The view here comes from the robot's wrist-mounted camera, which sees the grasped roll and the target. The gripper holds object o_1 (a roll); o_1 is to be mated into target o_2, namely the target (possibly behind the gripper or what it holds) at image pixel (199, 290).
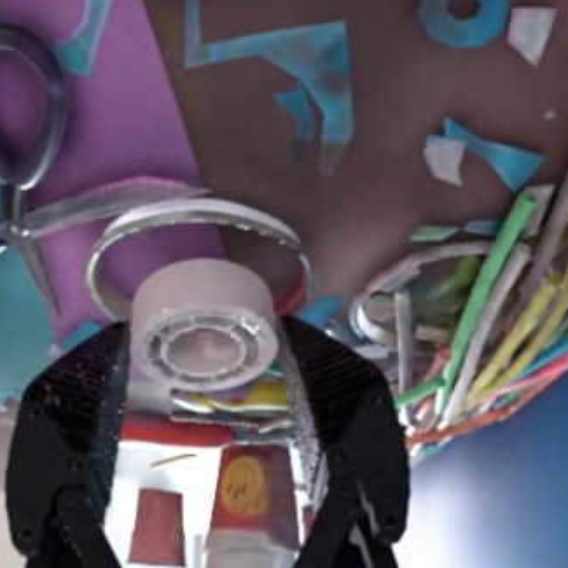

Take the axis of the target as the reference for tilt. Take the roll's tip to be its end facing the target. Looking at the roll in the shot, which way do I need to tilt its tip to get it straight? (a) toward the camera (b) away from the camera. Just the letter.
a
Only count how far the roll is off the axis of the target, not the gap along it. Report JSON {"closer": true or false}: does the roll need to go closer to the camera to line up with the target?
{"closer": true}
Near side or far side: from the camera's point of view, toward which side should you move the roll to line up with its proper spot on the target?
Near side
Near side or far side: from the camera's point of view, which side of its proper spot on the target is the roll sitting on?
Far side
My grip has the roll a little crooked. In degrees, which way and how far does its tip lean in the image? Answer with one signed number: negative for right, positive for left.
3°
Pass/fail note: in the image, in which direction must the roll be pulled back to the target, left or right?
Left
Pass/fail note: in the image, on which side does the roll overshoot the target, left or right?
Right
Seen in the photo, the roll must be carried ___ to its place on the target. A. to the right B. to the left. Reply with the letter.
B
